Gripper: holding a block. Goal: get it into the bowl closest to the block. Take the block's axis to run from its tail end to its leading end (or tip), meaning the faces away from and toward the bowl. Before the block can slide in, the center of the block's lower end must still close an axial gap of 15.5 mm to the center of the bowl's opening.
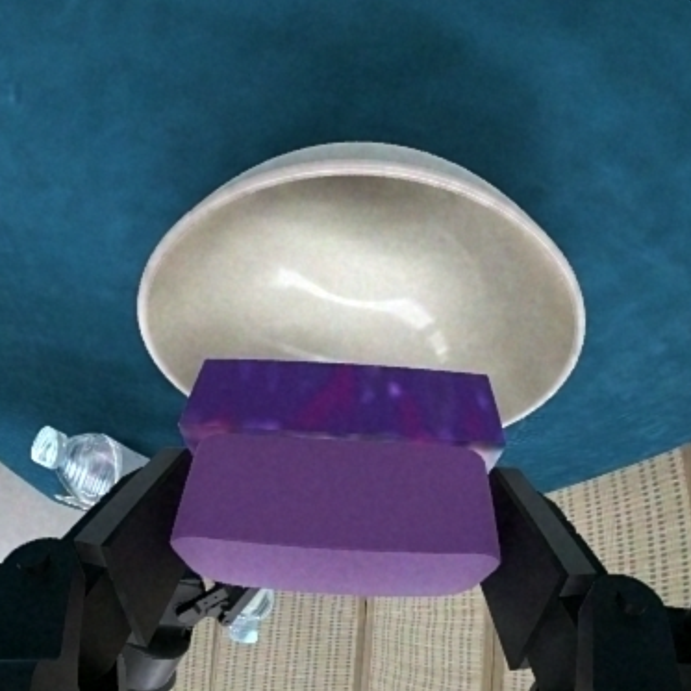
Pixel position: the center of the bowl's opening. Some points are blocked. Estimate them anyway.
(358, 371)
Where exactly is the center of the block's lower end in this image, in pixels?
(343, 413)
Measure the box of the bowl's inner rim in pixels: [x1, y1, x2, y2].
[144, 175, 575, 449]
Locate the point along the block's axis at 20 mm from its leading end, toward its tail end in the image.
(339, 486)
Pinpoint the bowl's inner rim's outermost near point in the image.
(373, 175)
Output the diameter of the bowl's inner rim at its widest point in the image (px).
430
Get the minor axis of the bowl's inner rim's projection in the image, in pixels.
271
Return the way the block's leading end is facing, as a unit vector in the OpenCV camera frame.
[0.06, -0.79, 0.61]
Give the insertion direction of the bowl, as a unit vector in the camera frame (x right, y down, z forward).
[0.07, -0.92, 0.39]
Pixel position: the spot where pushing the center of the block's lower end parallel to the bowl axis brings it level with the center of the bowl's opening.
(347, 358)
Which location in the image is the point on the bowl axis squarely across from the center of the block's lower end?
(355, 423)
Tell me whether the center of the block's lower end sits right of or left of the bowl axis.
left
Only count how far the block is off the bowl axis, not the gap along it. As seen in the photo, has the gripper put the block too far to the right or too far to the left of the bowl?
It has put it too far to the left.
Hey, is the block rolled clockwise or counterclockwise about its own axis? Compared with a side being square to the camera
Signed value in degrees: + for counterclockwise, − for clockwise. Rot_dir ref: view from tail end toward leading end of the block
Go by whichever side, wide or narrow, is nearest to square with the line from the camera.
0
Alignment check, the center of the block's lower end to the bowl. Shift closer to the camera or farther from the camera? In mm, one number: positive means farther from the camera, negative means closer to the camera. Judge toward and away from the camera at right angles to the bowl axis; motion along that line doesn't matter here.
5
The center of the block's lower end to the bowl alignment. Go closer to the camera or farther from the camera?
farther
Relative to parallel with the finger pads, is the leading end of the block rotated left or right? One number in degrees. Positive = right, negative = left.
0
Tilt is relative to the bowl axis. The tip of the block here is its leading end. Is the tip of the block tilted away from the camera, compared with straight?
Yes
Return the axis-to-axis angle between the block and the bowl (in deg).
15
